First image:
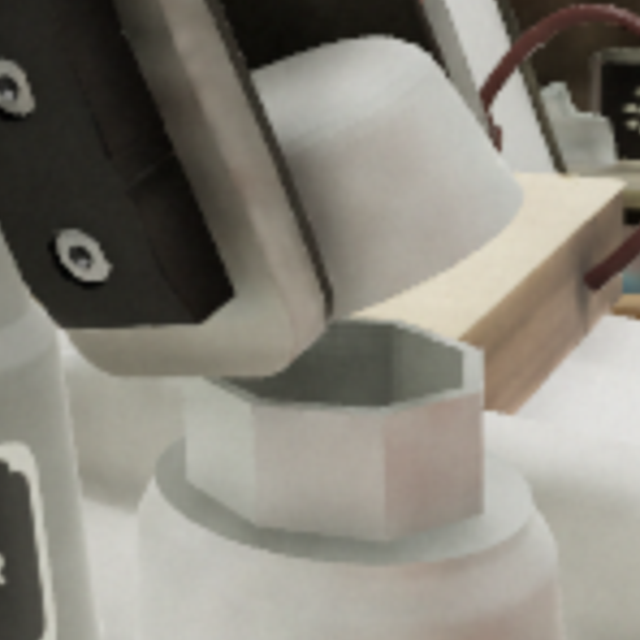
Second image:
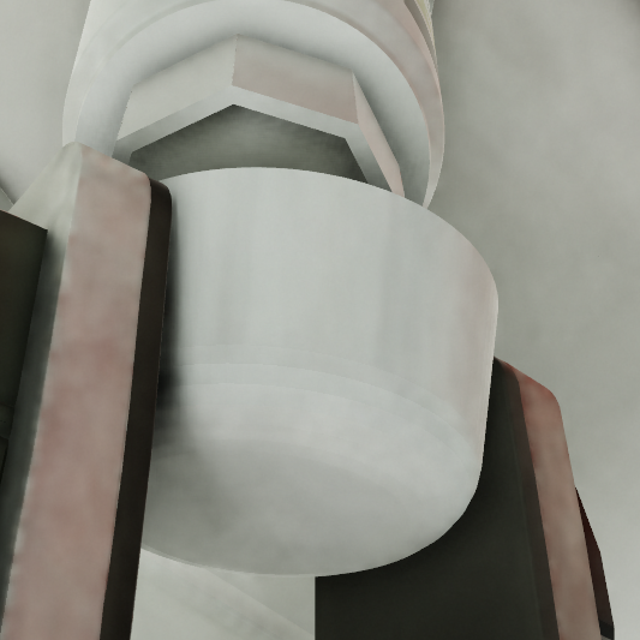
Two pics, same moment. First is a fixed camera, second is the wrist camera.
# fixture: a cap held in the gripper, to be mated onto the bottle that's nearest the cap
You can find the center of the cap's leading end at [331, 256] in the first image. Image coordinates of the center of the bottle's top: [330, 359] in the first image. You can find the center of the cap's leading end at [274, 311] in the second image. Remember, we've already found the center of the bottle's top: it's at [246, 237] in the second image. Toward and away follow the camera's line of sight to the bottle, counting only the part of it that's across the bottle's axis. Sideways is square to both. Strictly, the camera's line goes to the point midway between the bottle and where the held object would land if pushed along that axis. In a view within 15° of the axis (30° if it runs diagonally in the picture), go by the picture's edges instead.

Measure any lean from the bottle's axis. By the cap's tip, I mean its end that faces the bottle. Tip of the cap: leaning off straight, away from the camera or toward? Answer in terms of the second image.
Toward
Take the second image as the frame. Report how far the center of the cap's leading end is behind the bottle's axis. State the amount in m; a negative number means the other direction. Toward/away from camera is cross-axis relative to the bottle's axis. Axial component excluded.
0.0001
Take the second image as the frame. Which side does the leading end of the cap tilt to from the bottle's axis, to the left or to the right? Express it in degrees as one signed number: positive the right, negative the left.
2
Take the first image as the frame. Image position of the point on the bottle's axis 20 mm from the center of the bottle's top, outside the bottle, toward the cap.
[324, 146]
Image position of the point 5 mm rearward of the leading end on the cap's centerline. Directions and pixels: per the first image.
[306, 206]
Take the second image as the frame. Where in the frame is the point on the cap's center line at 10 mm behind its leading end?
[264, 432]
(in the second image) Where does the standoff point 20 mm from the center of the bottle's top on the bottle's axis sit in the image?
[236, 387]
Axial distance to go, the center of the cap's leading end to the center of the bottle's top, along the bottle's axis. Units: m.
0.0105 m
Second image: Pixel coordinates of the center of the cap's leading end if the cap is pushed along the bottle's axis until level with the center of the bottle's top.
[276, 239]
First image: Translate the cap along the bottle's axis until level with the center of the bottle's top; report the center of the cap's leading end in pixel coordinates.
[334, 368]
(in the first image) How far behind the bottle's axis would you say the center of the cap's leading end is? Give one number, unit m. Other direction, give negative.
-0.0024
